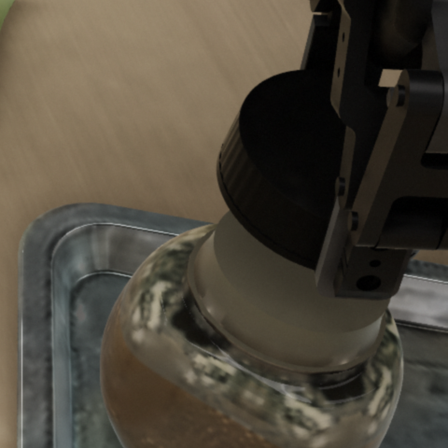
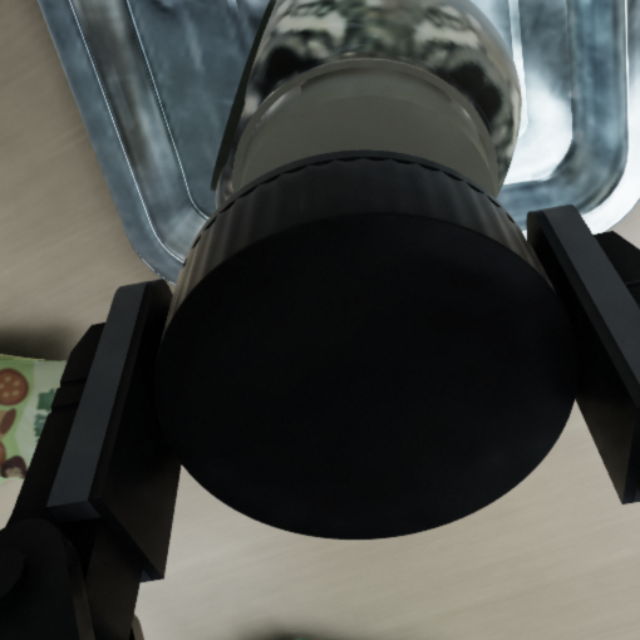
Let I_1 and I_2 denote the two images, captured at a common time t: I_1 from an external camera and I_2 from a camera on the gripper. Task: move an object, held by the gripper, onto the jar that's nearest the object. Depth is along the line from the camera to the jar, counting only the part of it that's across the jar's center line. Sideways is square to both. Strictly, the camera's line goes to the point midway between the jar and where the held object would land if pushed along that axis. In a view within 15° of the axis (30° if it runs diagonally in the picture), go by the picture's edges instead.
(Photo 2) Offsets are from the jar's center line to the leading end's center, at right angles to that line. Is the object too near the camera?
No

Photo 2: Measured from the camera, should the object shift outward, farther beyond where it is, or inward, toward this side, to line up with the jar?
Inward

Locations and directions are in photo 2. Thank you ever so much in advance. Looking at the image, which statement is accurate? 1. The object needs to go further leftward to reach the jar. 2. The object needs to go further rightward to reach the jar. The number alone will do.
2

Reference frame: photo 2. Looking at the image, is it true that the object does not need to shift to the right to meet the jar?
No
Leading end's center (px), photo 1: [322, 192]
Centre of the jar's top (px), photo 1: [302, 263]
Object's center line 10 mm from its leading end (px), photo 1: [335, 169]
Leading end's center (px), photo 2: [358, 312]
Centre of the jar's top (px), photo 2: [367, 217]
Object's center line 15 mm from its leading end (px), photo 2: [364, 375]
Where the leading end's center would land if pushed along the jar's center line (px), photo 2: [357, 234]
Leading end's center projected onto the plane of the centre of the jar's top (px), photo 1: [289, 254]
